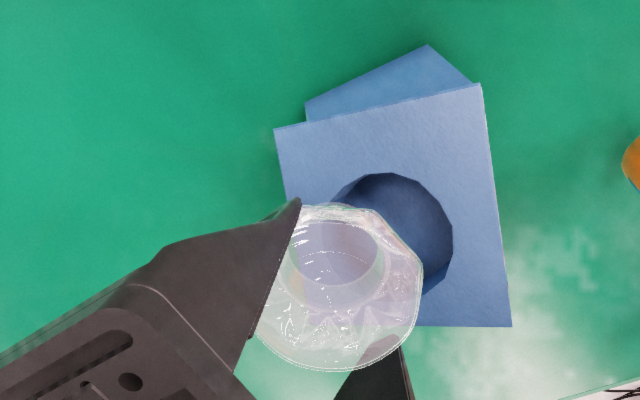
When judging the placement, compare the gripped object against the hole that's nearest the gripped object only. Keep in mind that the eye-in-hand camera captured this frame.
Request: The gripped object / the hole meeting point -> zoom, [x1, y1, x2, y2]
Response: [140, 60, 480, 400]
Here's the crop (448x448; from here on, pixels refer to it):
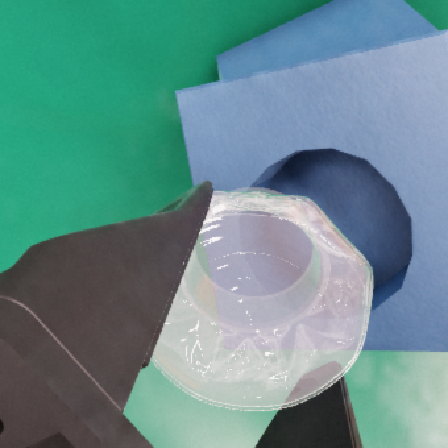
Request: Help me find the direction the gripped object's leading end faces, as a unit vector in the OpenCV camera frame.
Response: [0.05, -0.35, 0.94]
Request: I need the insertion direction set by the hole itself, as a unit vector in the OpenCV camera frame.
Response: [0.39, -0.17, 0.90]
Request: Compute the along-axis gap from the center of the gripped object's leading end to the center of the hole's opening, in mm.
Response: 8.5 mm
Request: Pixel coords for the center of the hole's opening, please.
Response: (320, 236)
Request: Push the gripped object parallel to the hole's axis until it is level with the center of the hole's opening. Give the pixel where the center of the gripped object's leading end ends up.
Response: (262, 238)
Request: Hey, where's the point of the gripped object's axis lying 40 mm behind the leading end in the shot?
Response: (250, 315)
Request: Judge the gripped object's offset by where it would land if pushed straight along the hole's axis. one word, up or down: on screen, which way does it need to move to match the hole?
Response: up
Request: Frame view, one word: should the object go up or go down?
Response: up
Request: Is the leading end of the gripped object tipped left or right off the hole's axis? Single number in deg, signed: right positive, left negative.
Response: -20
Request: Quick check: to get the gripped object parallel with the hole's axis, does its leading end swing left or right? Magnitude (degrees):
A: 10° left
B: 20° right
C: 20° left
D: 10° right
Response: B
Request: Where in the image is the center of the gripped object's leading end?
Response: (253, 245)
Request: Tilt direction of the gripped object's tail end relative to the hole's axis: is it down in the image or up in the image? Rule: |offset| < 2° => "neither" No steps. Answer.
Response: down
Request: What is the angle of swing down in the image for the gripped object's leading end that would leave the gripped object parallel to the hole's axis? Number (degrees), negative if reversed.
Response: 10
